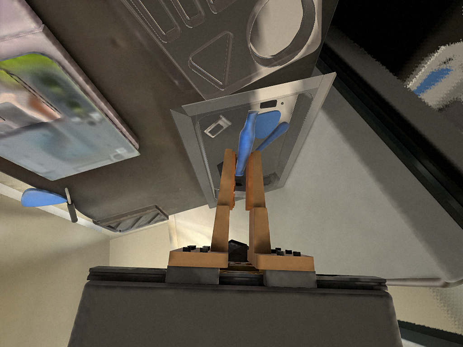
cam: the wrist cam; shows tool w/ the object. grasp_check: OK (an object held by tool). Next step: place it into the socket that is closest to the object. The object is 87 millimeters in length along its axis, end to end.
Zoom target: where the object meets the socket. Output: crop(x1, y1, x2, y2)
crop(170, 120, 270, 220)
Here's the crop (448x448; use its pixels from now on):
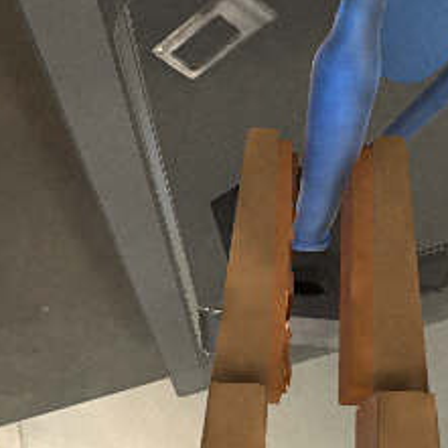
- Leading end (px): (303, 246)
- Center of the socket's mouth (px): (304, 280)
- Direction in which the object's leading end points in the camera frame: [-0.04, 0.30, 0.95]
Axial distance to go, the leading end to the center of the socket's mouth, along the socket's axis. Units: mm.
Can't tell exactly when looking along the axis: about 0 to 10 mm. A look from the side would help.
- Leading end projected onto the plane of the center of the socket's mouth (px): (301, 256)
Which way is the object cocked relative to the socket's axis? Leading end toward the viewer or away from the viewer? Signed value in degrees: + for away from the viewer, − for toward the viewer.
-1.2
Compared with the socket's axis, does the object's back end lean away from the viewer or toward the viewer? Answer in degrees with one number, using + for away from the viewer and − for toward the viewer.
1.2
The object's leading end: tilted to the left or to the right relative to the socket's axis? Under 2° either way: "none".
none
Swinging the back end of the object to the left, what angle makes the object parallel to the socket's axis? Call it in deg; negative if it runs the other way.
0.8
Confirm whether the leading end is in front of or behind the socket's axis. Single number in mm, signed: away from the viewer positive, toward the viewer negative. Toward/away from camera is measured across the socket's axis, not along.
4.6
